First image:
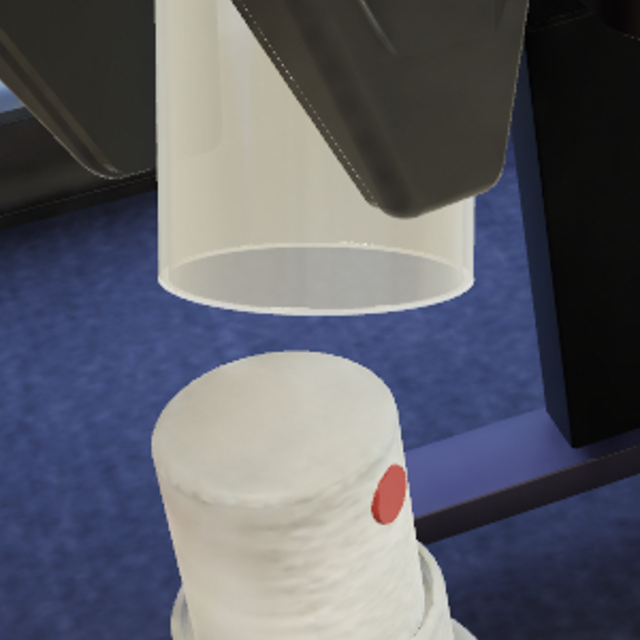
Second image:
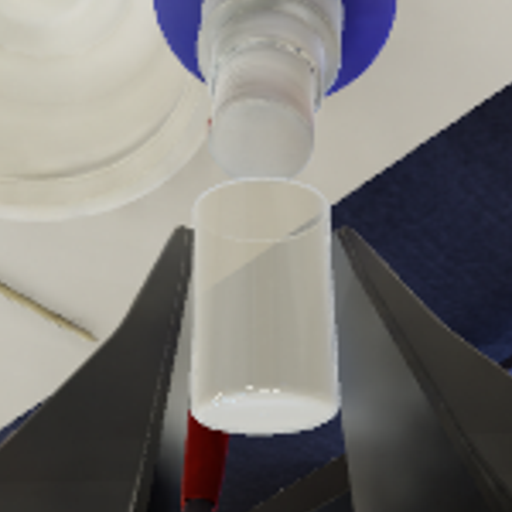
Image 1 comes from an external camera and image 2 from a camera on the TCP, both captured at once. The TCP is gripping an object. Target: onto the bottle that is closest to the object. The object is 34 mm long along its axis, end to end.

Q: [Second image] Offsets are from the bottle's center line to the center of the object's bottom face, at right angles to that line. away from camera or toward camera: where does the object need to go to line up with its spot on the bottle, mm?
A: toward camera, 8.5 mm
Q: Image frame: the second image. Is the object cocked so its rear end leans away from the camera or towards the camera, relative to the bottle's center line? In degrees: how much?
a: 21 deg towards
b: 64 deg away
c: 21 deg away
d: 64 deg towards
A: c
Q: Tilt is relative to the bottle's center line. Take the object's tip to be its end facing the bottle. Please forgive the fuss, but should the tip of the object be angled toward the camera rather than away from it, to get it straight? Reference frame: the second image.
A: No
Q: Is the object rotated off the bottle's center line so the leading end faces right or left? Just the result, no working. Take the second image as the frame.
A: left
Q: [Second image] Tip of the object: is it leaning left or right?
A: Left.
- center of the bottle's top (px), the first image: (272, 418)
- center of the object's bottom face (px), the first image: (316, 278)
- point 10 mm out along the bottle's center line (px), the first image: (249, 300)
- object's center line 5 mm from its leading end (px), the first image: (316, 208)
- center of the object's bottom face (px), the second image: (261, 211)
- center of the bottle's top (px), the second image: (260, 146)
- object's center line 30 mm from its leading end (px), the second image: (264, 390)
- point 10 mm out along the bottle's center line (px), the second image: (257, 184)
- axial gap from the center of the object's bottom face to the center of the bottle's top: 6.2 mm
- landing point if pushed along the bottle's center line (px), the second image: (263, 187)
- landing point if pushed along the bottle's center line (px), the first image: (329, 349)
